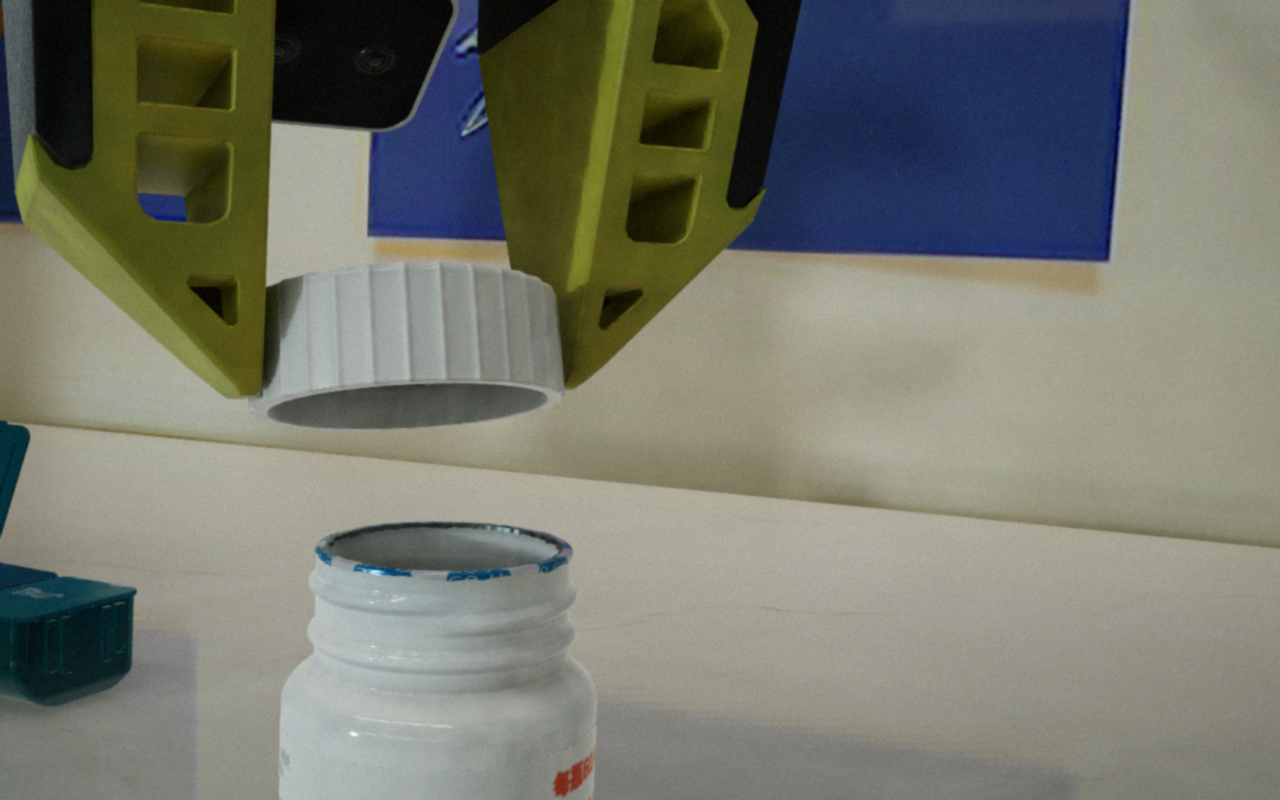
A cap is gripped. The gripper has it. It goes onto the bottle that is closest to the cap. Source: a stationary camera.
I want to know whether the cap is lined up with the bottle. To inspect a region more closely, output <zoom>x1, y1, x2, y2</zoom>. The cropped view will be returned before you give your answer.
<zoom>80, 120, 690, 730</zoom>
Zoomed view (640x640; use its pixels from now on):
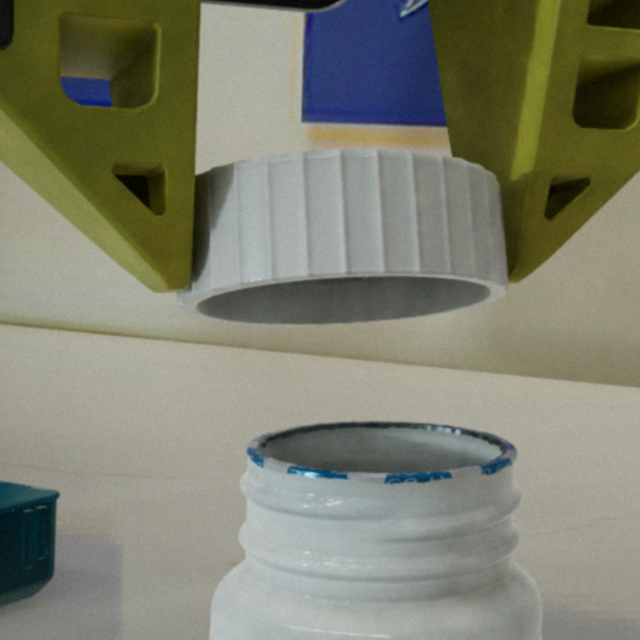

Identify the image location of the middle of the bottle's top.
[384, 444]

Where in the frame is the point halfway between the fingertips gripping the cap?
[345, 307]

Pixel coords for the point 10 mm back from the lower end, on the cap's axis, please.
[342, 226]

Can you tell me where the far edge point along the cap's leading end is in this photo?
[351, 324]

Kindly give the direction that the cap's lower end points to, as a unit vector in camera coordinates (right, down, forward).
[0.08, 0.99, -0.15]

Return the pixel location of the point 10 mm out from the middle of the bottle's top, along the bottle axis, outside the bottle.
[386, 370]

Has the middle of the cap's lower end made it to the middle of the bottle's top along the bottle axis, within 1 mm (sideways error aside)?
No

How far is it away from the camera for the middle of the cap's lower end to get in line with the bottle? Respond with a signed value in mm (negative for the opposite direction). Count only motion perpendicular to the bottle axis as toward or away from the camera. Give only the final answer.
2.1

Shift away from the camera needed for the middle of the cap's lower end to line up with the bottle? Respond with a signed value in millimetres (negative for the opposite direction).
2.1

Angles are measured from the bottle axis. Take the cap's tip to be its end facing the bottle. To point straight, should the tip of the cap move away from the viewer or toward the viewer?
away

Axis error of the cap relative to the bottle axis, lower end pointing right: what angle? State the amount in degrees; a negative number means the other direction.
4.5

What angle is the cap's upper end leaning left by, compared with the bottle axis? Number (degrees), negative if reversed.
4.5
